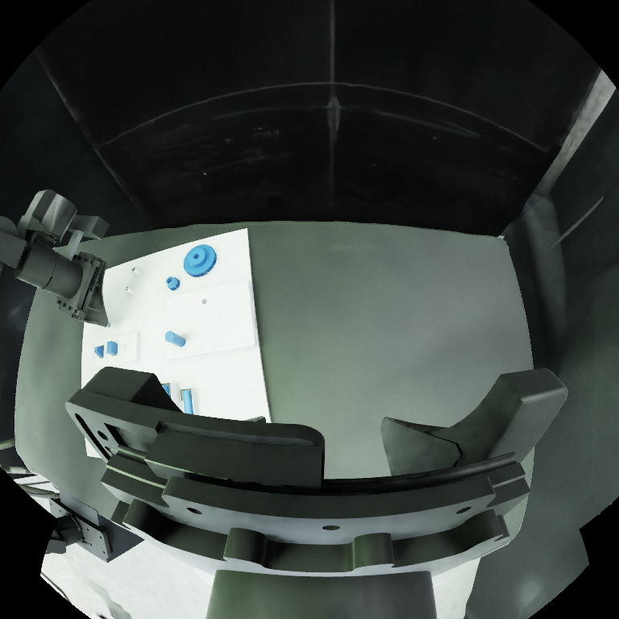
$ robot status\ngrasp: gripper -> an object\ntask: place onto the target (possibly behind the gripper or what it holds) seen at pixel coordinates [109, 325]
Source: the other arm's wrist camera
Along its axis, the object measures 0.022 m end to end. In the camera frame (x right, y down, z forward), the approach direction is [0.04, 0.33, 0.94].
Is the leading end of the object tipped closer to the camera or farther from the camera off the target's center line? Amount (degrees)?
Hard to tell from this view: somewhere between 16° closer and 26° farther. I'd look again from closer, or from another side.
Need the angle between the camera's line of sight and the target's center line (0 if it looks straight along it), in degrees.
48°
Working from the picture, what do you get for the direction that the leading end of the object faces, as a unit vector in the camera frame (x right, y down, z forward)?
[-0.01, 0.50, 0.87]
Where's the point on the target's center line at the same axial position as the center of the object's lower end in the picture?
(106, 324)
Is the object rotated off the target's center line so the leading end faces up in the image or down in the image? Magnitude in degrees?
Can't tell exactly from this view: somewhere between 17° up and 25° down. I'd look again from closer, or from another side.
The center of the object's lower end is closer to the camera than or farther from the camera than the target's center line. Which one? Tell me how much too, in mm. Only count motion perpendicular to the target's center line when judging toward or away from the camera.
Can't tell exactly from this view: somewhere between 2.0 mm closer and 11.0 mm farther. A closer look or another angle would help.
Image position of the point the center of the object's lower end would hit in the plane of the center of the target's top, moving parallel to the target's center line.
(108, 324)
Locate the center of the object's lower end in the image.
(105, 323)
